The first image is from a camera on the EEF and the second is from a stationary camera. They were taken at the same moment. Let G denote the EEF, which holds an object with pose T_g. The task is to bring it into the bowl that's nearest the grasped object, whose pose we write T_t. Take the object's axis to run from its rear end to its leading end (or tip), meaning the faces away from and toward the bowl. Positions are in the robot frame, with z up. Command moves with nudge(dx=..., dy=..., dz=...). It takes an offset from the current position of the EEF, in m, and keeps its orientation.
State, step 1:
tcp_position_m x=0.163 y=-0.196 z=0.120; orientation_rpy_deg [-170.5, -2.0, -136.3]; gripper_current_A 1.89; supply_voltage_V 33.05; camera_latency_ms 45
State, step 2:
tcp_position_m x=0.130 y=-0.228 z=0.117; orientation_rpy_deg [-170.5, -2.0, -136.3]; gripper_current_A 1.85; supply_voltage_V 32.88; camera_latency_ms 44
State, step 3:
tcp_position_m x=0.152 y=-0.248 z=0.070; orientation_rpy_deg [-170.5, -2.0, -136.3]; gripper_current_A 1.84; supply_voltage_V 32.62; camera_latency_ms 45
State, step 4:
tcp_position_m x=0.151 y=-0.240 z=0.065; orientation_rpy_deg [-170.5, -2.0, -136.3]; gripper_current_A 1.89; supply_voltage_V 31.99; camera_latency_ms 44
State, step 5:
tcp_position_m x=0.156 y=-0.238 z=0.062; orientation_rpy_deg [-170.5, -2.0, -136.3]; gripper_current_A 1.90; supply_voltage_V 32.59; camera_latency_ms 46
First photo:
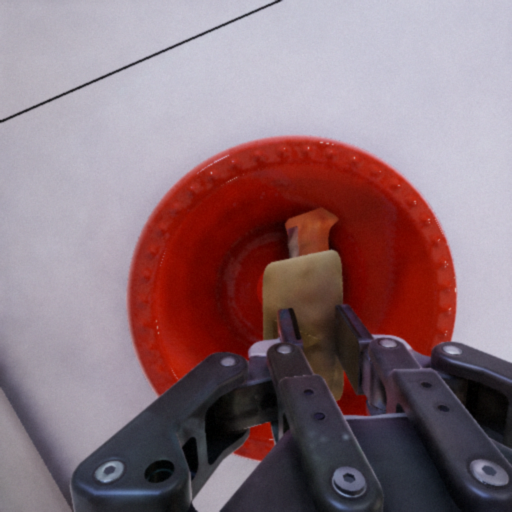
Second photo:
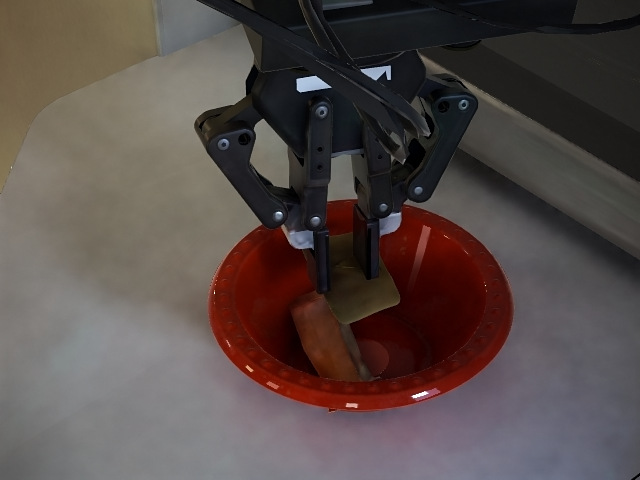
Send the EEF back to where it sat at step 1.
nudge(dx=0.007, dy=0.042, dz=0.058)
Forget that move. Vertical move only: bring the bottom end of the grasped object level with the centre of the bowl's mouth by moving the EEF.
nudge(dx=0.000, dy=0.000, dz=-0.001)
